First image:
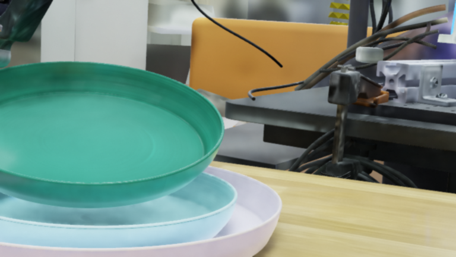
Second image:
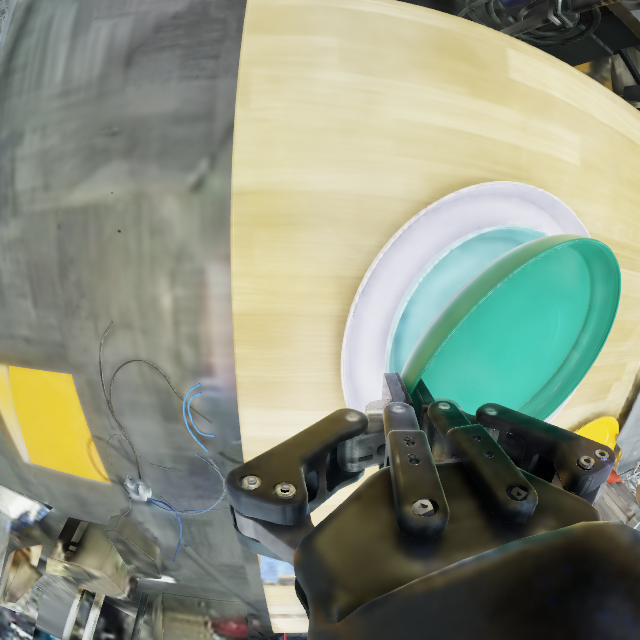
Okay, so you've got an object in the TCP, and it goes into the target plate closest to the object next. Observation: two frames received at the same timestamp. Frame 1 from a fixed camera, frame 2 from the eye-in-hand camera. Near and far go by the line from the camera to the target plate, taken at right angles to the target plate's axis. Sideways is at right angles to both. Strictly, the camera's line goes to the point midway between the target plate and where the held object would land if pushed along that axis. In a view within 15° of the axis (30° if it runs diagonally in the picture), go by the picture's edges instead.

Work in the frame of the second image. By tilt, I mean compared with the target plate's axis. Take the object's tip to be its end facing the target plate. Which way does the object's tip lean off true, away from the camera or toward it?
Toward
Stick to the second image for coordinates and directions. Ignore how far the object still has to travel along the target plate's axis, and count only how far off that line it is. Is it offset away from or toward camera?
Toward
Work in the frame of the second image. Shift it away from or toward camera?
Away
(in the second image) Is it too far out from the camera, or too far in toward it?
Too far in toward the camera, 18.9 mm.
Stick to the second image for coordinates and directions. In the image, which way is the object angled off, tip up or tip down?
Tip up
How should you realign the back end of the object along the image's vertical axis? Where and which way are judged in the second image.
Tilt it up
